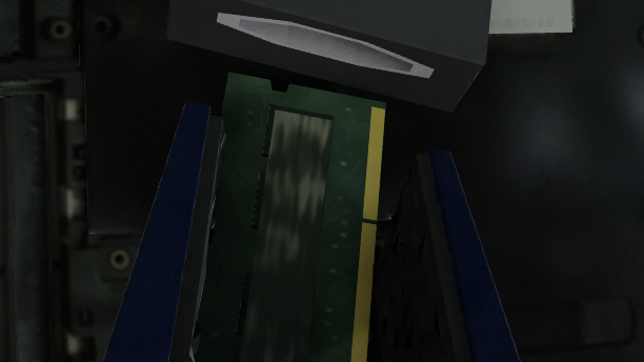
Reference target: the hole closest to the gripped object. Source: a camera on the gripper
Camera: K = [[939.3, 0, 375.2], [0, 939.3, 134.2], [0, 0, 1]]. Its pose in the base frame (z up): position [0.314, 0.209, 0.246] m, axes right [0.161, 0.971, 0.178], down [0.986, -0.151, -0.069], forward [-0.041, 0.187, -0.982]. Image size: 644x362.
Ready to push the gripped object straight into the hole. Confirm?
No. Swing the gripped object's tail end 4° left, pivoting on its leading end. Shift the gripped object 1.8 mm right and 2.0 mm to the near side. Then slide it straight in.
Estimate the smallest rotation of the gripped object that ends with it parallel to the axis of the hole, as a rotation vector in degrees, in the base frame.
[2, 1, -3]
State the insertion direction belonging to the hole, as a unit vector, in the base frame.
[-0.85, 0.36, -0.39]
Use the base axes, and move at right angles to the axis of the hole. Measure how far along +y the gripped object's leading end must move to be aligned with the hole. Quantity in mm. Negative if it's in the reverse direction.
1.8
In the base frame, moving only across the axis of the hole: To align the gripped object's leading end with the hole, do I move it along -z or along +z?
+z
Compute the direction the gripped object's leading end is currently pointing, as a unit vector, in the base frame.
[-0.86, 0.29, -0.42]
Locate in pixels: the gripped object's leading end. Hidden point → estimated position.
(308,88)
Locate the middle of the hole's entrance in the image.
(327,44)
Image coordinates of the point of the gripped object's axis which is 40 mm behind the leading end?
(282,299)
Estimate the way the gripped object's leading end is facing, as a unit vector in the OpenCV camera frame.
[0.07, -0.86, 0.50]
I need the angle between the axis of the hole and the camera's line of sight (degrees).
56°
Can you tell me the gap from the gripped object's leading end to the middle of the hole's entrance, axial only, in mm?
8.9 mm
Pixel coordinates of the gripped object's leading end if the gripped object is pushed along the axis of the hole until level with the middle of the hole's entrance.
(316,48)
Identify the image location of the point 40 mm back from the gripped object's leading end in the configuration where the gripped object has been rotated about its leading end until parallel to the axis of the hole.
(264,298)
